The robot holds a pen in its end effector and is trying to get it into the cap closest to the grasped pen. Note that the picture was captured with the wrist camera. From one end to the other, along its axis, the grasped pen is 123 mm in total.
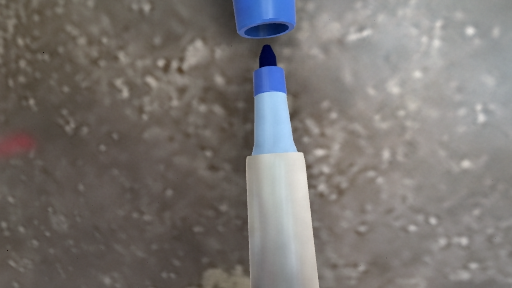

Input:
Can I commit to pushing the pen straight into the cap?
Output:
No. Swing the pen's back end 16° away from the viewer, pivoting on its leading end. Move the pen 2 mm away from the viewer. Then push it straight in.
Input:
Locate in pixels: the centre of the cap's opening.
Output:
[266, 30]
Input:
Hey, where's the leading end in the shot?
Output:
[266, 45]
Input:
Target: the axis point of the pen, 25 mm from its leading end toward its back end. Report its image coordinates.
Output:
[273, 145]
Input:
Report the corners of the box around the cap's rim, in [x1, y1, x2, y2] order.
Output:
[244, 23, 288, 37]
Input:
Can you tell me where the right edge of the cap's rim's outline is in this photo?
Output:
[289, 27]
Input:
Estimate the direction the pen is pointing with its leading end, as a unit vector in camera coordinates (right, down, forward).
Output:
[-0.07, -0.99, 0.11]
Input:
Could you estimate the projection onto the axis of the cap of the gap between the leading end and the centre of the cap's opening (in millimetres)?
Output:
4
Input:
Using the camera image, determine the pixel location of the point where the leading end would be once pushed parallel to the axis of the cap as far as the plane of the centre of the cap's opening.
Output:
[265, 28]
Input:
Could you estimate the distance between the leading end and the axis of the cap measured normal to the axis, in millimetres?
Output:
2
